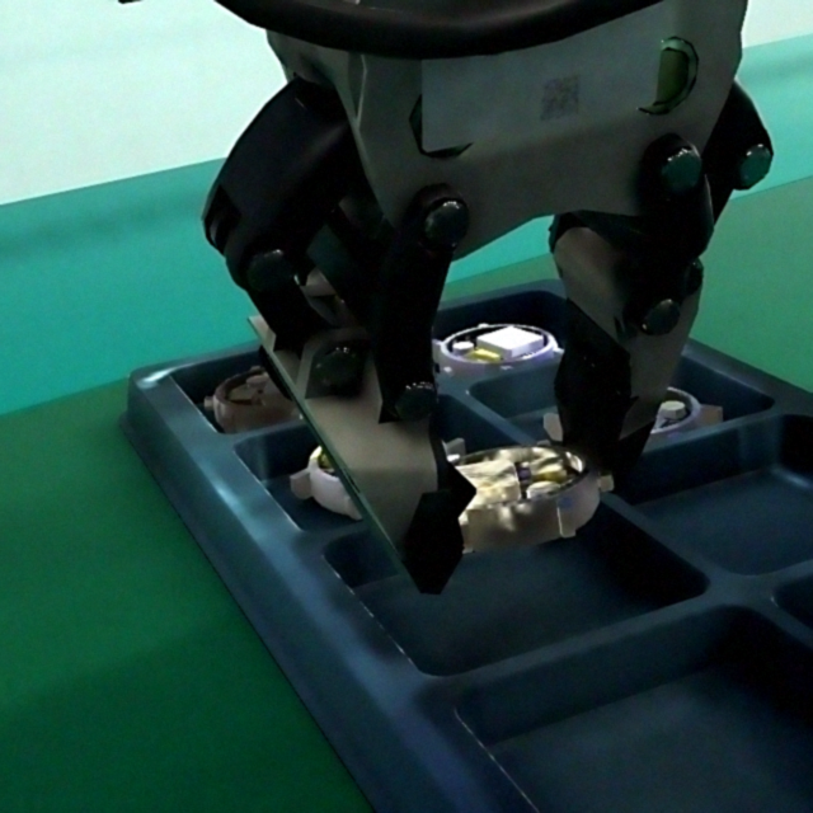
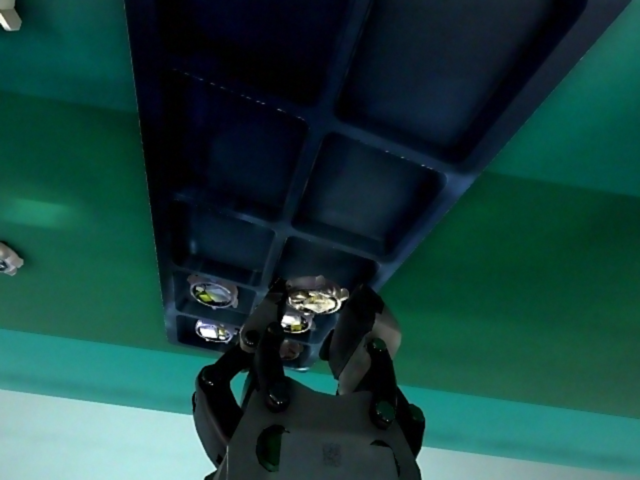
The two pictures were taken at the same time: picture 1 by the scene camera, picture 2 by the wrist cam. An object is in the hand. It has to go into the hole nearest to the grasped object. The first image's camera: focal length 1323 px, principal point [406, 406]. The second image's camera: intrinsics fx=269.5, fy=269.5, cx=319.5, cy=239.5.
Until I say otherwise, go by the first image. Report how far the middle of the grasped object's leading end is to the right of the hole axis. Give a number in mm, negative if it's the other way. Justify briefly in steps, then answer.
Leading end at [511, 518], hole at [505, 565]
Gap along the axis ≈ 9.7 mm
Pushed straight in, it lands at [513, 559]
Its miss has a component of 8.4 px right
Scale that way ≈ 4.8 px/mm
Offset = 8.4 / 4.8 = 1.8 mm
=> 1.8
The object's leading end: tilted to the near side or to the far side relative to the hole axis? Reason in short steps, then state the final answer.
If it were straight, the object would be seen about 63° from end-on
It's seen about 68° from end-on
Its back end leans 68 - 63 = 5° to the far side, so its leading end points to the near side
=> near side
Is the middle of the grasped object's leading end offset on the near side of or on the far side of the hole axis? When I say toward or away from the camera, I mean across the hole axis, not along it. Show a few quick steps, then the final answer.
The first image: leading end at [511, 518], hole at [505, 565]
The second image: leading end at [314, 289], hole at [319, 278]
Let g be the gap along the axis, d the offset away from the first image's camera, and s the offset to the right in the first image
s ≈ 1.7 mm
In the first image it looks 9.4 mm out along the axis: 0.87 g + 0.49 d = 9.4
In the second image it looks -2.7 mm across the axis (right is positive): -0.66 d - 0.75 s = -2.7
Solving: g = 9.6 mm, d = 2.2 mm
=> far side
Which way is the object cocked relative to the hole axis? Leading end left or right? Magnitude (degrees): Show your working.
Leading end at [511, 518]
10 mm back along its center line: [504, 473]
If it were straight, that would be at [508, 474]
The difference has a component of 4.1 px left
At about 4.91 px/mm, that's 4.1 / 4.91 = 0.8 mm
Its back end leans asin(0.8 / 10) = 5° that way, so its leading end points right
=> 5 deg right
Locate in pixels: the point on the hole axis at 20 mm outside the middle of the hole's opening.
[499, 478]
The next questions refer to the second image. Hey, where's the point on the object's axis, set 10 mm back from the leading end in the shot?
[313, 303]
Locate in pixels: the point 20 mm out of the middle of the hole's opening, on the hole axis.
[317, 302]
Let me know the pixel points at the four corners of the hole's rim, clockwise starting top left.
[287, 234], [382, 263], [344, 311], [266, 290]
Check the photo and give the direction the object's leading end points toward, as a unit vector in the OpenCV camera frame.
[0.09, -0.77, 0.63]
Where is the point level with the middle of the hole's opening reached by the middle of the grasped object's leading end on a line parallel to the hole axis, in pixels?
[316, 277]
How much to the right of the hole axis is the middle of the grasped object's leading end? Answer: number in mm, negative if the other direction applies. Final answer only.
-2.7
